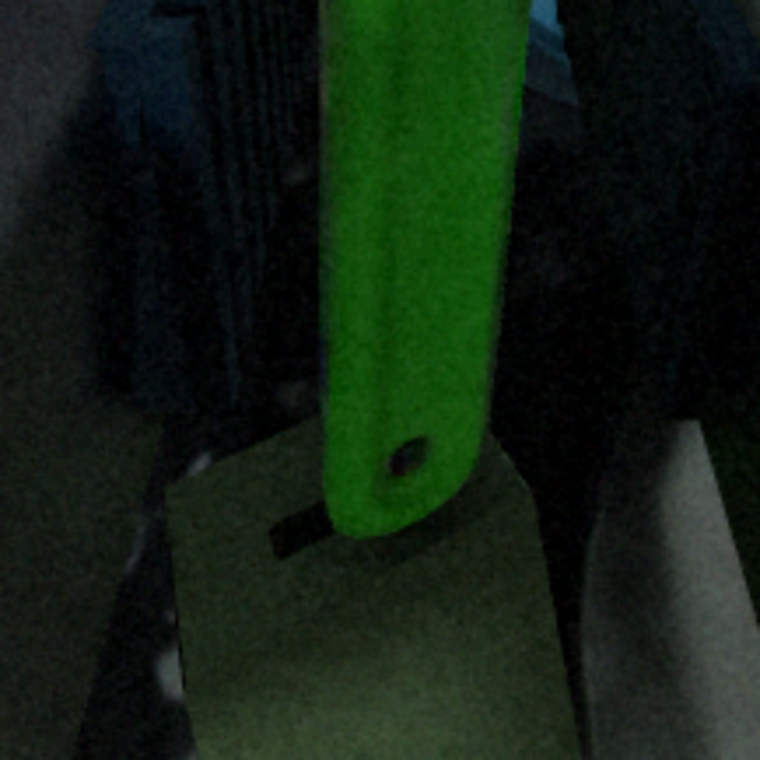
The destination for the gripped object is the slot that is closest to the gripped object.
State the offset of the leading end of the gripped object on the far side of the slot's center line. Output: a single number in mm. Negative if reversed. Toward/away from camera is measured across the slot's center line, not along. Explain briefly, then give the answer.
Leading end at (405, 513), slot at (359, 499)
Gap along the axis ≈ 2.8 mm
Pushed straight in, it lands at (409, 533)
Its miss has a component of 51.0 px closer to the camera
Scale that way ≈ 7.1 px/mm
Offset = 51.0 / 7.1 = 7.2 mm
=> -7.2
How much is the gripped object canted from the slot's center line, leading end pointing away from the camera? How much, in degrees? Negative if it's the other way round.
14
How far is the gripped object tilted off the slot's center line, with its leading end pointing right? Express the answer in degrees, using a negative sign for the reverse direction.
-10
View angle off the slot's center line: 47°
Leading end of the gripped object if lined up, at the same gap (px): (355, 479)
